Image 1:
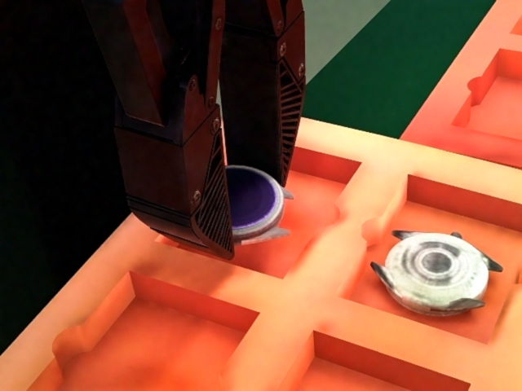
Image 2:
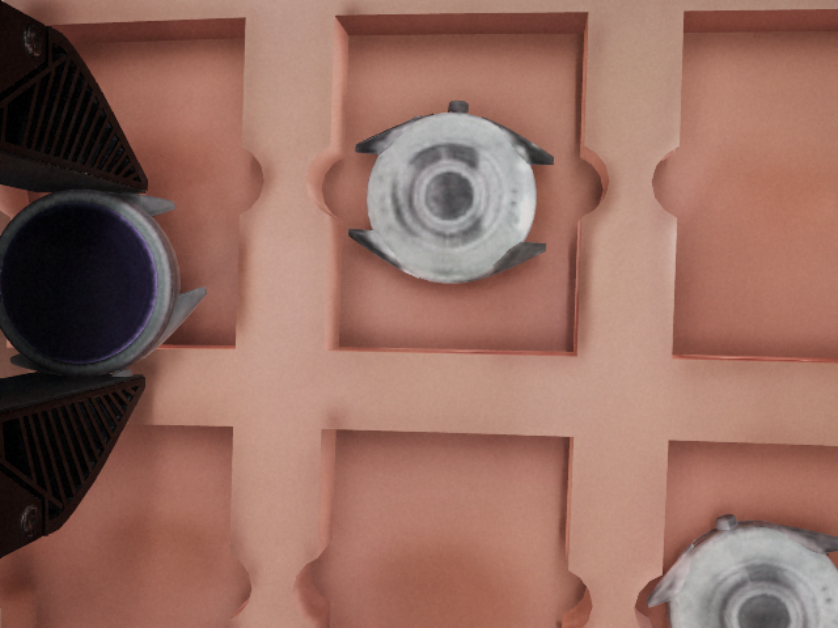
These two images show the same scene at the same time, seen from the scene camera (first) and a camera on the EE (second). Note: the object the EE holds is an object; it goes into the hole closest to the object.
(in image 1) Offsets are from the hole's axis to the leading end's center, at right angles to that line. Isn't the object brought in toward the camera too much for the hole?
Yes
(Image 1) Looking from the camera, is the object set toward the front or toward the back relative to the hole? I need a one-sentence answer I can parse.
It is set toward the front.
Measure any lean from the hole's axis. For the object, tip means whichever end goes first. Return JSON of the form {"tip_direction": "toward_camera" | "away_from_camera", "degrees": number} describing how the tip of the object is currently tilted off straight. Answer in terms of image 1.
{"tip_direction": "away_from_camera", "degrees": 2}
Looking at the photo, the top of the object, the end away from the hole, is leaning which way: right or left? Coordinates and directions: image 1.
right
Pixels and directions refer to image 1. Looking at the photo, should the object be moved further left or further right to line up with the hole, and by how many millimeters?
Further right, 13.3 mm
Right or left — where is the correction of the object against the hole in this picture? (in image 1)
Right
